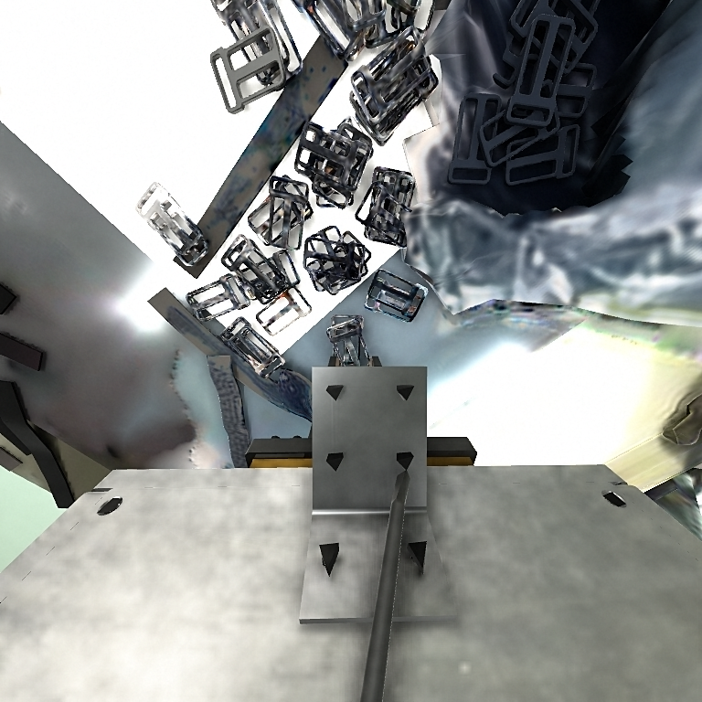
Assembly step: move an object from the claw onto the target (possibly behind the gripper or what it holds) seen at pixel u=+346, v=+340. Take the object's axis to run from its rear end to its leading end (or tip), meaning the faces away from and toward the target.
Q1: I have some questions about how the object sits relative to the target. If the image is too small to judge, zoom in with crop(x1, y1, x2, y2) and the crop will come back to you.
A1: crop(300, 290, 400, 390)
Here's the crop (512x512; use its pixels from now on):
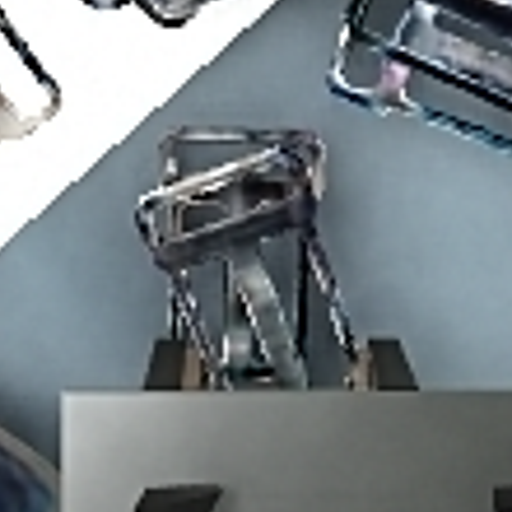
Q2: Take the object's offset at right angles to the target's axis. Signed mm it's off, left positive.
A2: -2.6 mm
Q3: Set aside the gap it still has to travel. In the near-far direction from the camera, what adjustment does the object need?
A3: Move it nearer the camera.
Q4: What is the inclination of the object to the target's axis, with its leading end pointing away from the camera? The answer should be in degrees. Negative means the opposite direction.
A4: -1
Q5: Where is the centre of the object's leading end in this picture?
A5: (261, 298)
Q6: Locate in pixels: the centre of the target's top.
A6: (239, 260)
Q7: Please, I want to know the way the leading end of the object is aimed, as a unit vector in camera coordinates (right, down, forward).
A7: [-0.02, -0.36, 0.93]
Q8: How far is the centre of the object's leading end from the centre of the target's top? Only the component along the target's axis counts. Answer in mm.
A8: 10.4 mm
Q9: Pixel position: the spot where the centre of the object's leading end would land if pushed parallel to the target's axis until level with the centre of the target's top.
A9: (259, 273)
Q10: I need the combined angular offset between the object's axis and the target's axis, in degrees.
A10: 1°
